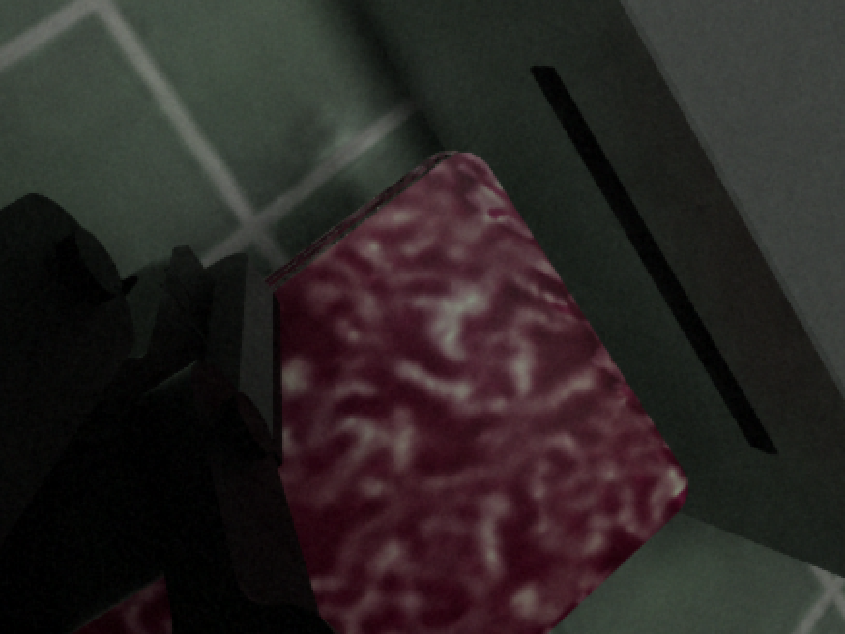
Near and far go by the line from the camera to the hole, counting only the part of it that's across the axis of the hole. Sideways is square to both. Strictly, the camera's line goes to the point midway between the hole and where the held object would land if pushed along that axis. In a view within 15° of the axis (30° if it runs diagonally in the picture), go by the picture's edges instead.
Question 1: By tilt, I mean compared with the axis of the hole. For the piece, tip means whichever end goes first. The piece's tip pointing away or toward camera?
toward
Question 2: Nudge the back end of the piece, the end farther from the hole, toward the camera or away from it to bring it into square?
Toward the camera
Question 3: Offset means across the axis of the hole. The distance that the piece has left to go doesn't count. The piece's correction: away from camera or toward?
Toward the camera.
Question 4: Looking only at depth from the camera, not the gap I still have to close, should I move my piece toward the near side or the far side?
Toward the near side.
